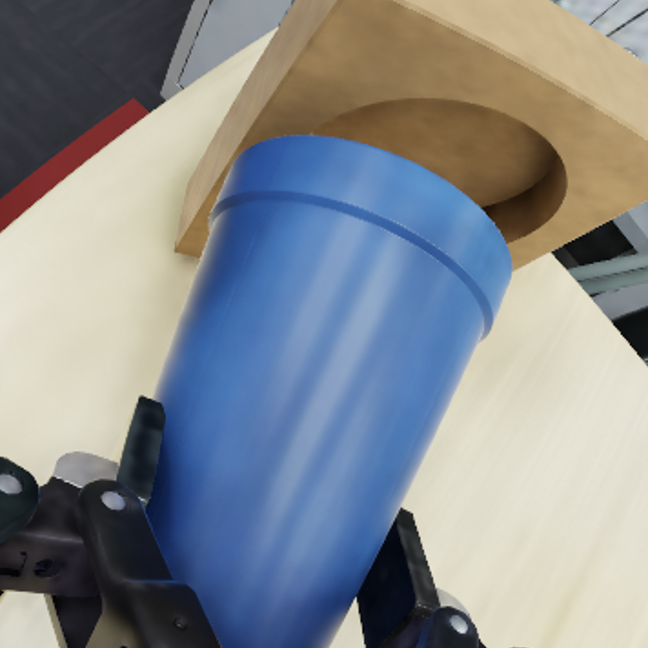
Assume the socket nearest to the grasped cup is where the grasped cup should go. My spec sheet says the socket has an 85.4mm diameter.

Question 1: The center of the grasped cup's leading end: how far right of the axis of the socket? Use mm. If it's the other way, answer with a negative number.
-17
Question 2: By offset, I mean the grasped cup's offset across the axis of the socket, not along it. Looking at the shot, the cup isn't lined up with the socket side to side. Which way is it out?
Left
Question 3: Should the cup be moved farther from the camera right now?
Yes
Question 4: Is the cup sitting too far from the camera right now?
No
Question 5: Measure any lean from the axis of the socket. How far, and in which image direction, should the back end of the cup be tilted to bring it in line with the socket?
16° to the right
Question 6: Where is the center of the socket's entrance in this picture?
[428, 189]
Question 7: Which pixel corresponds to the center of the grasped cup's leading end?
[367, 233]
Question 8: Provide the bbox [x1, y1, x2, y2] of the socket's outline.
[290, 98, 567, 253]
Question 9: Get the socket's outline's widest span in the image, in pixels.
277
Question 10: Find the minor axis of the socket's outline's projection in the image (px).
156
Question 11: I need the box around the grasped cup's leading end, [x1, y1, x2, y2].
[229, 134, 513, 308]
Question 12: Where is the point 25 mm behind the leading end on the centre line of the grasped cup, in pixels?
[335, 309]
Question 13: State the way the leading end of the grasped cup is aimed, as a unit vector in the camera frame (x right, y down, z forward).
[0.36, -0.91, 0.22]
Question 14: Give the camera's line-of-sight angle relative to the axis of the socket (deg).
56
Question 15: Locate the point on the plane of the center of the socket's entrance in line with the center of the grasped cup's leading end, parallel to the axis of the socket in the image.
[371, 170]
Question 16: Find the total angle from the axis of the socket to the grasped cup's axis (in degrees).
16
